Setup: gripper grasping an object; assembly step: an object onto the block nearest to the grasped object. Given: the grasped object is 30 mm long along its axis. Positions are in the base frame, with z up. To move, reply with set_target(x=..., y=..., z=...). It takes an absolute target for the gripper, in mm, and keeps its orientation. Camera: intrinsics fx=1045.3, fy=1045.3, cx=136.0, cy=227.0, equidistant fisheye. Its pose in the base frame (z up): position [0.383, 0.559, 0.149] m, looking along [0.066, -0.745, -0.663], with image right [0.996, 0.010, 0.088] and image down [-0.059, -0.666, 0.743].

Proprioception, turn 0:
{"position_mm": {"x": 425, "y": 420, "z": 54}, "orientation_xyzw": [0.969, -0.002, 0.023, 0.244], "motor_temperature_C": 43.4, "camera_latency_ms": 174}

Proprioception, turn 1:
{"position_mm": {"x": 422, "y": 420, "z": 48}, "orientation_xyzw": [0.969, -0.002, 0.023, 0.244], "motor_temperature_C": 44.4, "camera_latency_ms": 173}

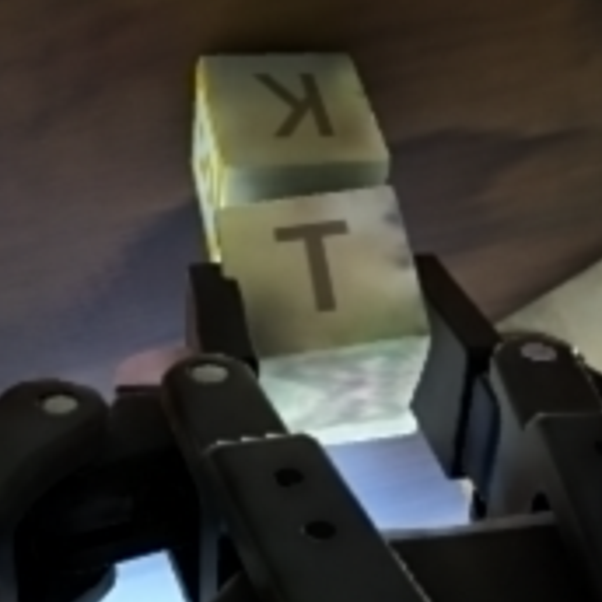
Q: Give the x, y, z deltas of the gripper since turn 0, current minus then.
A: {"x": -3, "y": 0, "z": -6}
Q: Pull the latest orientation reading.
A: [0.969, -0.002, 0.023, 0.244]
